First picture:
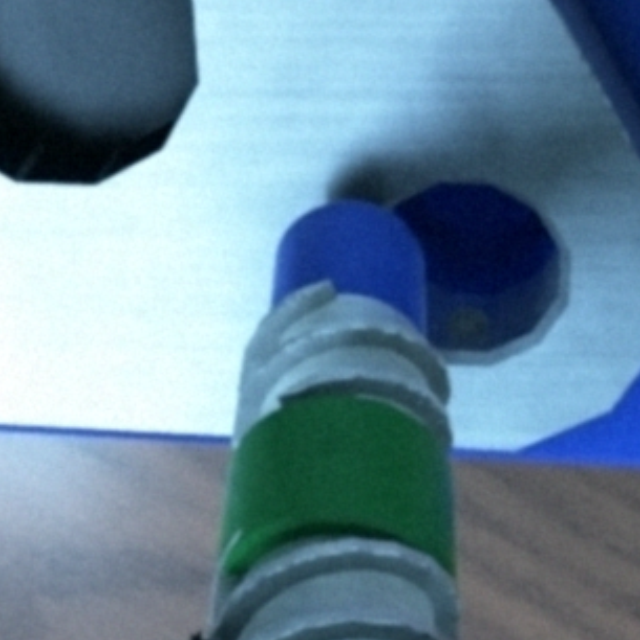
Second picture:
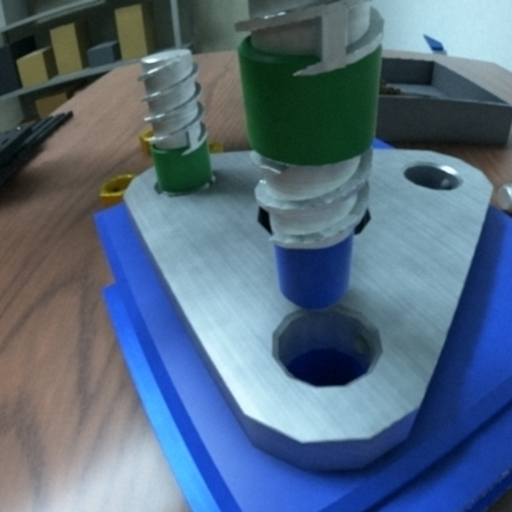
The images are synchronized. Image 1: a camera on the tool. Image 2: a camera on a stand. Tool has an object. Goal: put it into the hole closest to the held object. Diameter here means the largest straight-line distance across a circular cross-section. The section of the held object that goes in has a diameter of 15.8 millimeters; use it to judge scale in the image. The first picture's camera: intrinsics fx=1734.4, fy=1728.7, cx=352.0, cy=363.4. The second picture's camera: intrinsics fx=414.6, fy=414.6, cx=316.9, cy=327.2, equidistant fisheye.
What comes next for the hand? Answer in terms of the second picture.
Swing the object's back end 8 deg away from the camera, pivoting on its leading end. Shift the object 3.0 mm right and 12.3 mm toward the camera. Then push it straight in.
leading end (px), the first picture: [350, 251]
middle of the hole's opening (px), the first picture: [463, 274]
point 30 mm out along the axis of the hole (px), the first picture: [438, 420]
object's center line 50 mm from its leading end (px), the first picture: [336, 567]
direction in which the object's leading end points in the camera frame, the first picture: [0.02, -0.58, 0.81]
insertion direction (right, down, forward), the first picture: [0.13, -0.51, 0.85]
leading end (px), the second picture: [314, 287]
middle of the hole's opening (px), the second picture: [326, 342]
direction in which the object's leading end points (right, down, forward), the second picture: [0.01, 0.56, 0.83]
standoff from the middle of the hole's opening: 4.3 mm
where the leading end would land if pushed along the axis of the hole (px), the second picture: [314, 301]
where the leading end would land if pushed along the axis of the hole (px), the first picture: [355, 233]
